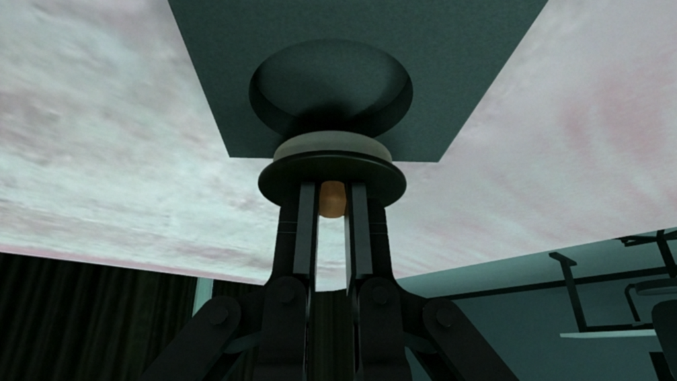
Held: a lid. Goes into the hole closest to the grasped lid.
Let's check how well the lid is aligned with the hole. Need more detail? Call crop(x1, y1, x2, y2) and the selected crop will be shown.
crop(180, 0, 520, 340)
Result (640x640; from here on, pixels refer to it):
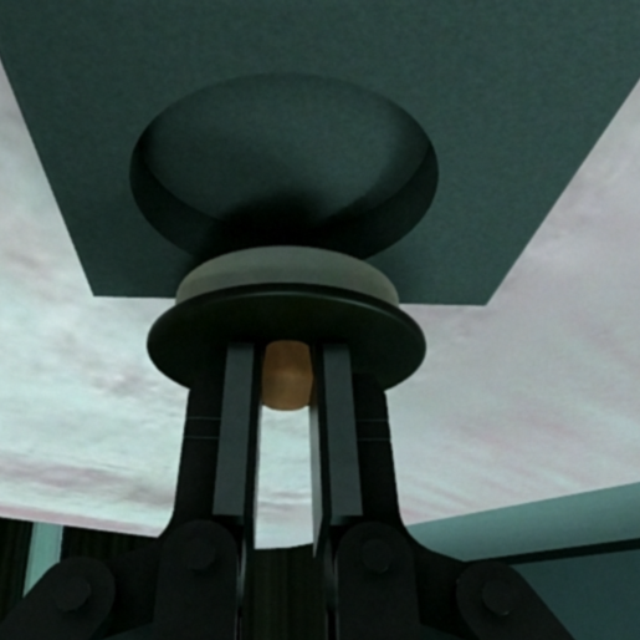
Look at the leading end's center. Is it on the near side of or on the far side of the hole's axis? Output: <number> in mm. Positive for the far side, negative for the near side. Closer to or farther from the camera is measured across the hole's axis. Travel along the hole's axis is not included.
22
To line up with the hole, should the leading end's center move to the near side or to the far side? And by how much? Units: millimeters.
Near side, 22 mm
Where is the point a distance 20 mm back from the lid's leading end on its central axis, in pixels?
(286, 389)
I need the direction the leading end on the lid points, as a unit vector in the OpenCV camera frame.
[0.00, -0.92, 0.40]
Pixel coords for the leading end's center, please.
(287, 305)
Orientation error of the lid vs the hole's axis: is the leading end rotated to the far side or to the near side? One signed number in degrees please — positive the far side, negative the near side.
-1
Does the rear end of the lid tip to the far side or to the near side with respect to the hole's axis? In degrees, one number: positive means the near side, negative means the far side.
-1
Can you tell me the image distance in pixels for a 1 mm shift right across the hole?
5.0
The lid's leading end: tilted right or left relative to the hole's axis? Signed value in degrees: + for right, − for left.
1
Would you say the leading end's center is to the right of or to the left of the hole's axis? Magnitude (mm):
0 mm
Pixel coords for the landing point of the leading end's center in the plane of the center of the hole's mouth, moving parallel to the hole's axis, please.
(286, 254)
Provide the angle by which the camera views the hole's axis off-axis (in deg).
52 degrees
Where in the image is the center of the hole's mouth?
(284, 194)
